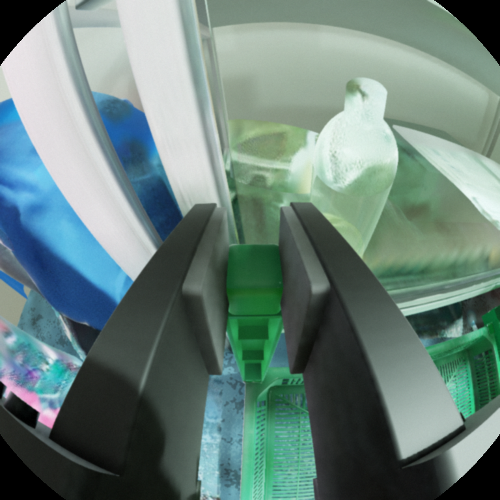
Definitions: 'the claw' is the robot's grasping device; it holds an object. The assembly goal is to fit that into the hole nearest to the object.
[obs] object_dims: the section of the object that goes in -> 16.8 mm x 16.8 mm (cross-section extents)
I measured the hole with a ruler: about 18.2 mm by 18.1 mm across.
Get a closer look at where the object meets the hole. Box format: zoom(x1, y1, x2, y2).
zoom(210, 340, 310, 440)
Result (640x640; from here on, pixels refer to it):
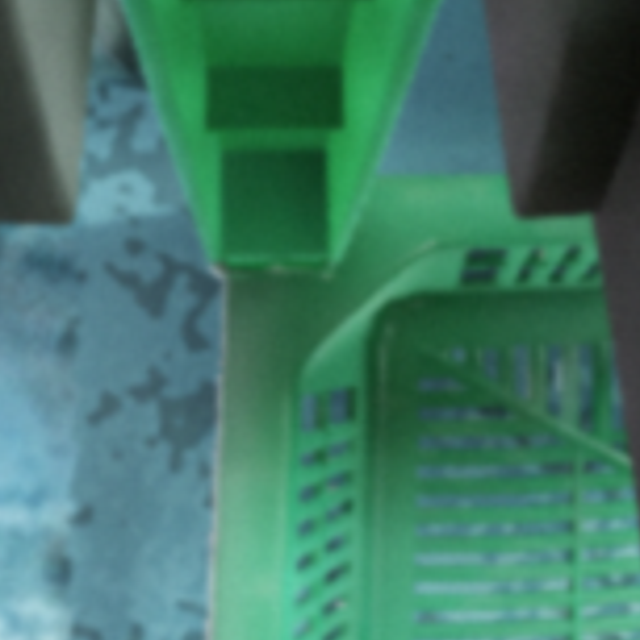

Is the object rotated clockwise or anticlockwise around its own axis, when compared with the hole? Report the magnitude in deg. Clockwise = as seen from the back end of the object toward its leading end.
Anticlockwise, 3°

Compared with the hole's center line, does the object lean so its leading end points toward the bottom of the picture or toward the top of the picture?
Down

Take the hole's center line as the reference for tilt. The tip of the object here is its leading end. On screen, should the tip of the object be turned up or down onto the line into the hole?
up
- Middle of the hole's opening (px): (275, 219)
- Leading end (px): (273, 217)
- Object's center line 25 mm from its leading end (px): (274, 194)
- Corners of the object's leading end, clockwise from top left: (224, 172), (321, 171), (323, 262), (224, 263)
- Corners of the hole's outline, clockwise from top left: (225, 168), (328, 170), (326, 269), (220, 266)
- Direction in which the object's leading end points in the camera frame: [0.01, 0.67, 0.74]

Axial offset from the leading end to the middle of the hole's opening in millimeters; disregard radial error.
Can't tell exactly from nearly end-on: roughly 0 to 22 mm. A side view would help.
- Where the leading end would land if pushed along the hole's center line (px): (274, 218)
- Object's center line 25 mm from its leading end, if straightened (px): (260, 204)
